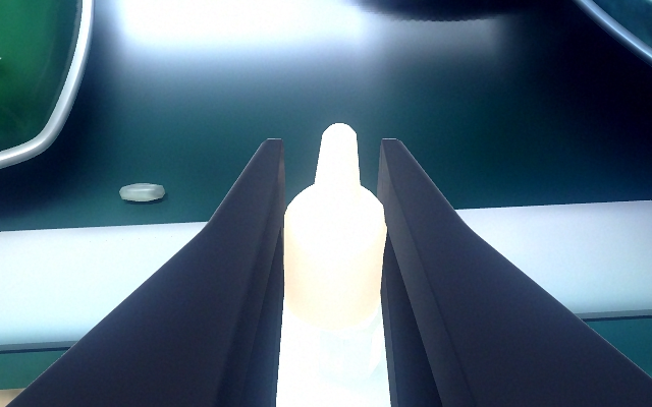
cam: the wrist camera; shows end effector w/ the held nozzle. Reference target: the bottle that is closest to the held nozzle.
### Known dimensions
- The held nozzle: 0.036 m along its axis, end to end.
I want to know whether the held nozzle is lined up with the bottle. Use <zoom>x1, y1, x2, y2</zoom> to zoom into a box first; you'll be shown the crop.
<zoom>130, 20, 480, 370</zoom>
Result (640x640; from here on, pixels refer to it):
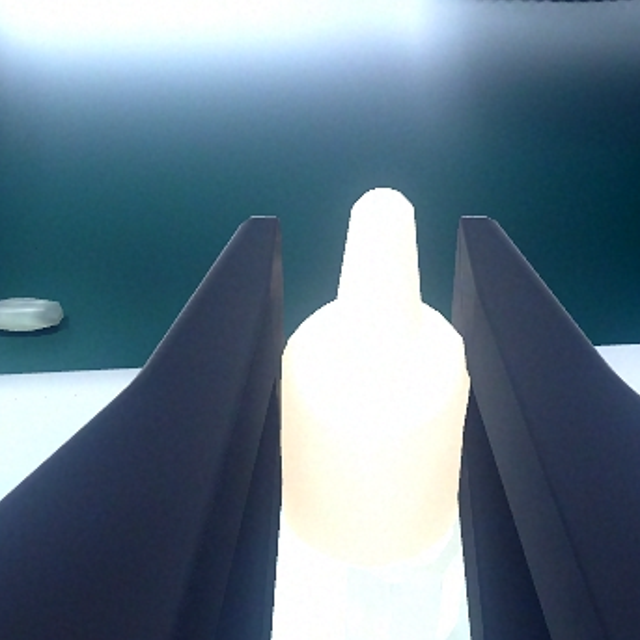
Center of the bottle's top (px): (400,525)
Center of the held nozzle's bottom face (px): (370,494)
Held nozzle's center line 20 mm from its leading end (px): (370,346)
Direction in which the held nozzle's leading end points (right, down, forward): [0.00, 0.71, 0.70]
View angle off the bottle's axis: 32.3 degrees
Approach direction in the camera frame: [-0.01, 0.64, 0.77]
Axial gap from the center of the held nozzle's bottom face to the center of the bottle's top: 6 mm
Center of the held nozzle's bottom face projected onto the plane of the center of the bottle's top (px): (369,526)
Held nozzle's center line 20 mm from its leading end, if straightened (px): (374,362)
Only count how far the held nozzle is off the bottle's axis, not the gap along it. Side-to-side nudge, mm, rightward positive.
3 mm
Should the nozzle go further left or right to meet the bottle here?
right
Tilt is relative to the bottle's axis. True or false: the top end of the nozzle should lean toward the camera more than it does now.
True
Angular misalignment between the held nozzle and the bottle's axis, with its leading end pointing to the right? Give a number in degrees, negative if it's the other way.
1.0
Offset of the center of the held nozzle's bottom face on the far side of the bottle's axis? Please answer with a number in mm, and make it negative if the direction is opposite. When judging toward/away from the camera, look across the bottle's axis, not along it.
0
